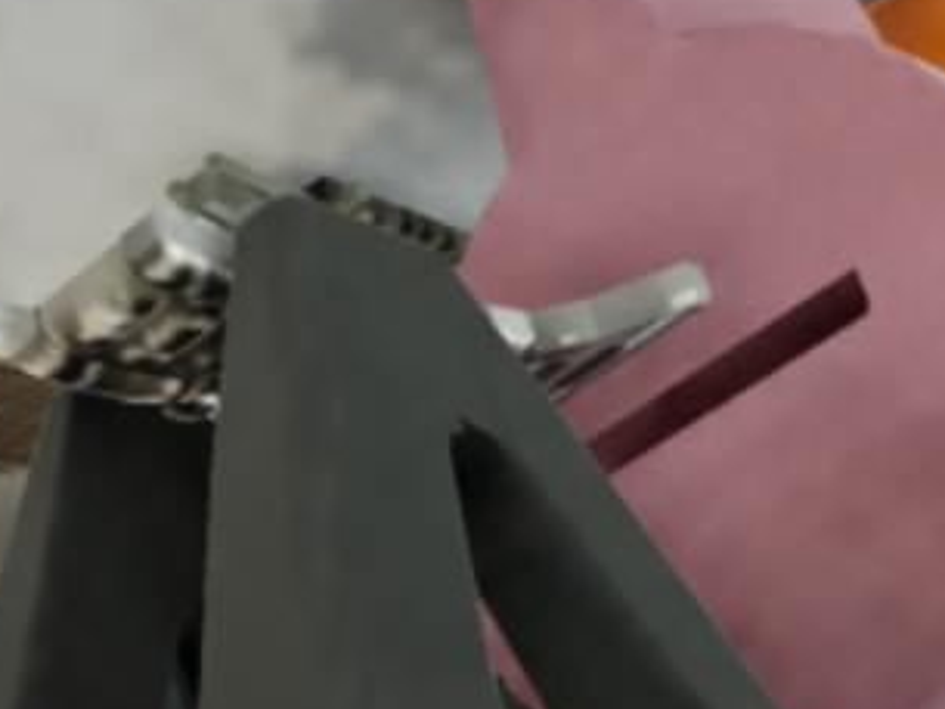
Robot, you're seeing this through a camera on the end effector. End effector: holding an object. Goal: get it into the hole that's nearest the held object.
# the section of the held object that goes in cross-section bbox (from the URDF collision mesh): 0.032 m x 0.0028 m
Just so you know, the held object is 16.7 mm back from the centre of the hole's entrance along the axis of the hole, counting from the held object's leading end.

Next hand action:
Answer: Move the object 2.0 mm toward the top of the picture. Then guide it straight in.
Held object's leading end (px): [535, 401]
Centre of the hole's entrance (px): [690, 399]
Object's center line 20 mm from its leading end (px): [308, 363]
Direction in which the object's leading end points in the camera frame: [0.74, 0.14, 0.65]
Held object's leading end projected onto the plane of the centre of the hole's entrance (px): [685, 425]
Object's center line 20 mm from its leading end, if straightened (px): [312, 366]
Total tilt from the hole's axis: 1 degree
